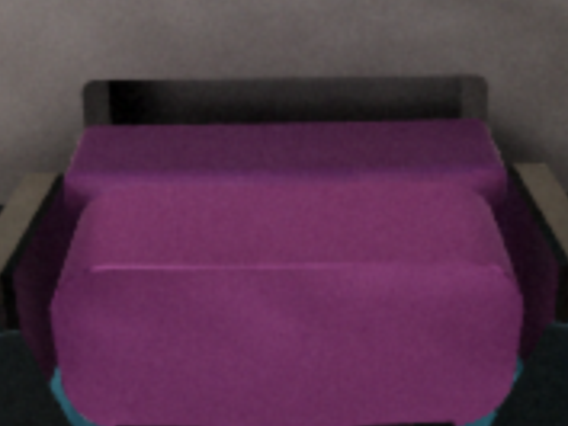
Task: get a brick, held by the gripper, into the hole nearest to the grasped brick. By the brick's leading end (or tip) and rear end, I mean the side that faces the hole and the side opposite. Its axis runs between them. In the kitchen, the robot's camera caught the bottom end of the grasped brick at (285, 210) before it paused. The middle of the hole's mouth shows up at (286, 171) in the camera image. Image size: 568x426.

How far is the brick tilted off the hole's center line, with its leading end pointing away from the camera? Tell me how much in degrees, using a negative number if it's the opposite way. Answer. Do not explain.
-3
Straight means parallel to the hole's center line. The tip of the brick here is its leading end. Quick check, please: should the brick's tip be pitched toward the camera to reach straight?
No
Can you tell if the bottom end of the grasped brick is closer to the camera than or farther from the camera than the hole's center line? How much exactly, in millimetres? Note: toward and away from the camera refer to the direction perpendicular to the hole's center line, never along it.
Farther, 5.9 mm
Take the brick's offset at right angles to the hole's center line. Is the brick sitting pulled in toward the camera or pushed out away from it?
Pushed out away from the camera, 5.9 mm.
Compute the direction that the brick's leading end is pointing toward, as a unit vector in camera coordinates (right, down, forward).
[0.02, -0.36, 0.93]
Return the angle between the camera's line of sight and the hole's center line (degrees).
25°
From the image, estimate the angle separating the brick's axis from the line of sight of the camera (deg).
31°
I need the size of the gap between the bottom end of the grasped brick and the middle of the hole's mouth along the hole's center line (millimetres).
2.6 mm
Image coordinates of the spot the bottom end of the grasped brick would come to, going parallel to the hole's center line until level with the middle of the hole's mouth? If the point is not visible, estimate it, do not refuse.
(285, 203)
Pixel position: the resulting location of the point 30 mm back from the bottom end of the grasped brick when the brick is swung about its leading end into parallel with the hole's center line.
(286, 309)
